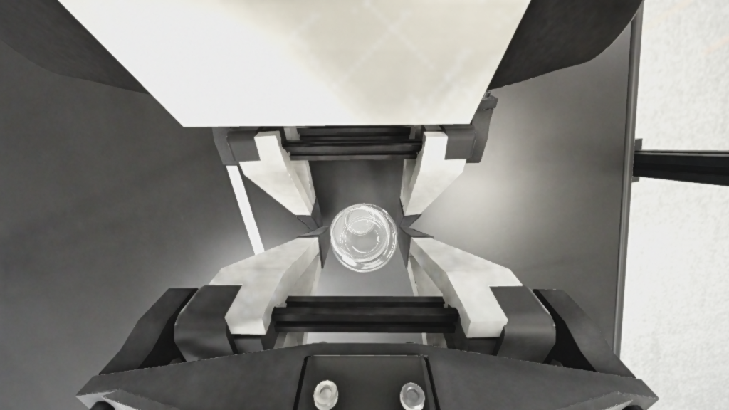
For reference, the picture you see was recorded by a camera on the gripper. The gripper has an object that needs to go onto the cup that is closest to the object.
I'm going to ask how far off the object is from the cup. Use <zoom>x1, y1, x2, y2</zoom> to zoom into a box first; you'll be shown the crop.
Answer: <zoom>290, 170, 420, 300</zoom>
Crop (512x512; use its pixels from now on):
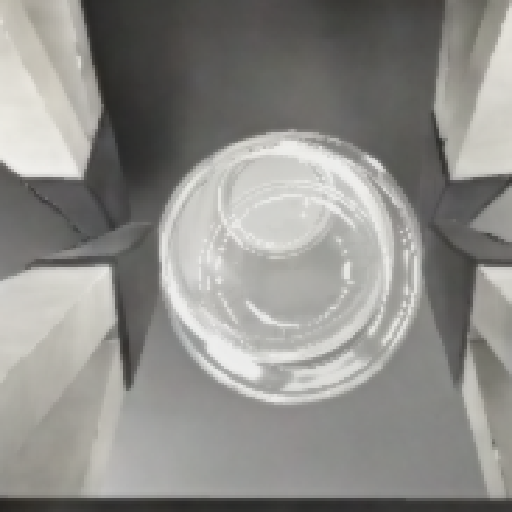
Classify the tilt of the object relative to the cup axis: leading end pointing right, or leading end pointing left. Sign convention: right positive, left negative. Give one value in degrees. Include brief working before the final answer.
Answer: Leading end at [292, 266]
10 mm back along its center line: [292, 275]
If it were straight, that would be at [293, 288]
The difference has a component of 0.7 px left
At about 5.96 px/mm, that's 0.7 / 5.96 = 0.1 mm
Its back end leans asin(0.1 / 10) = 1° that way, so its leading end points right
So: 1
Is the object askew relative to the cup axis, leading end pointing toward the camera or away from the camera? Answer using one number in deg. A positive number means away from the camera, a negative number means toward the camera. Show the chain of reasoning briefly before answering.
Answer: If it were straight, the object would be seen about 21° from end-on
It's seen about 8° from end-on
Its back end leans 21 - 8 = 13° toward the camera, so its leading end points away from the camera
So: 13
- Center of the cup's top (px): [275, 255]
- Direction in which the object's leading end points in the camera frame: [0.00, -0.01, 1.00]
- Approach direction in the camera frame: [-0.01, -0.23, 0.97]
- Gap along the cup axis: 5.7 mm
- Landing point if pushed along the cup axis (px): [291, 255]
